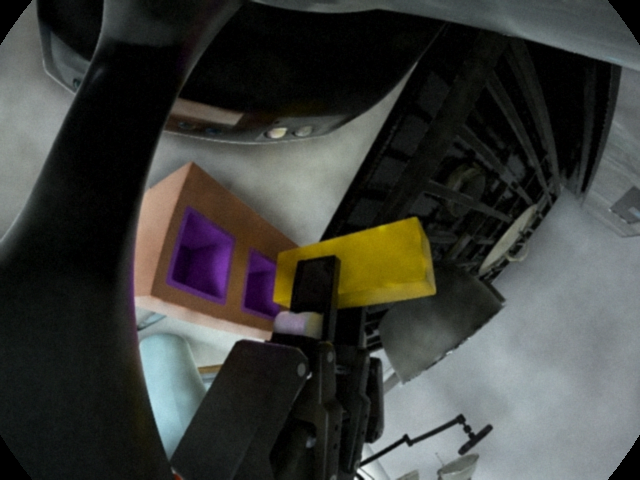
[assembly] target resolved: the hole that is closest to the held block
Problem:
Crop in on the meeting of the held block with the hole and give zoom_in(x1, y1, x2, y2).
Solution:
zoom_in(170, 140, 440, 410)
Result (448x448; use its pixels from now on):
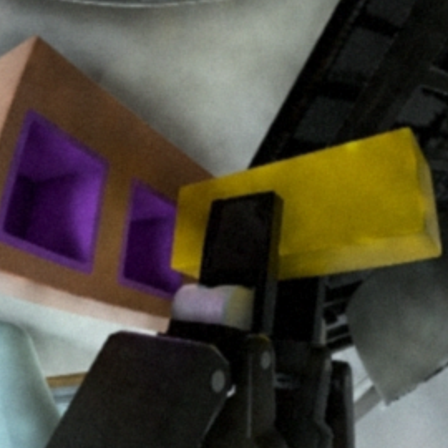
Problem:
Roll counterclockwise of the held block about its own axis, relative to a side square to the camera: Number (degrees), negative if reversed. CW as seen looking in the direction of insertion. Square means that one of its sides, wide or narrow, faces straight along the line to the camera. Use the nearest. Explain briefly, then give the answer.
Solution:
Across its leading end, its midline runs from (195, 278) to (202, 200)
Square to the camera, that would run from (206, 279) to (192, 198)
So it's rolled about 23° clockwise
So: -23
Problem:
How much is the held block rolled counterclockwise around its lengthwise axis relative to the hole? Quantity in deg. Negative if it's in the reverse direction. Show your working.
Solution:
Across its leading end, its midline runs from (195, 278) to (202, 200)
Matched to the hole, that would run from (196, 278) to (202, 200)
So it's rolled about 1° clockwise
So: -1
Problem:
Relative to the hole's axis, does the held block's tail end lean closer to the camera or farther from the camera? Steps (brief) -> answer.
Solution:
Leading end at (199, 238)
50 mm back along its center line: (333, 213)
If it were straight, that would be at (338, 219)
The difference has a component of 4.0 px closer to the camera
At about 0.83 px/mm, that's 4.0 / 0.83 = 4.8 mm
Its tail end leans asin(4.8 / 50) = 6° that way, so its leading end points farther from the camera
So: closer
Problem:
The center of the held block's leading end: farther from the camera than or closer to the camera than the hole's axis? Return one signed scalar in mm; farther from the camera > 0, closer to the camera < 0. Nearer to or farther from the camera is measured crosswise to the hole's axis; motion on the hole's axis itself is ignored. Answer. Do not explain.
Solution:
14.4
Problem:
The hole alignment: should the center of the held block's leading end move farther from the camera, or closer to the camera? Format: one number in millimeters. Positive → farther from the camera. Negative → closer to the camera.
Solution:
-14.4
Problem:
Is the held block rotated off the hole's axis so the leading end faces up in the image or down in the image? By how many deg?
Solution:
down, 2°
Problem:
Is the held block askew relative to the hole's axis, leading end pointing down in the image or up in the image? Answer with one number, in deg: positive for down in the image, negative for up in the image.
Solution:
2
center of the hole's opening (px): (156, 242)
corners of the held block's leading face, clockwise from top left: (178, 186), (224, 213), (219, 286), (168, 268)
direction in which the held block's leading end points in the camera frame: [-0.84, 0.23, 0.49]
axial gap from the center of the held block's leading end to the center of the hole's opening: 7.5 mm
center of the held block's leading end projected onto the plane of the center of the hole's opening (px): (181, 240)
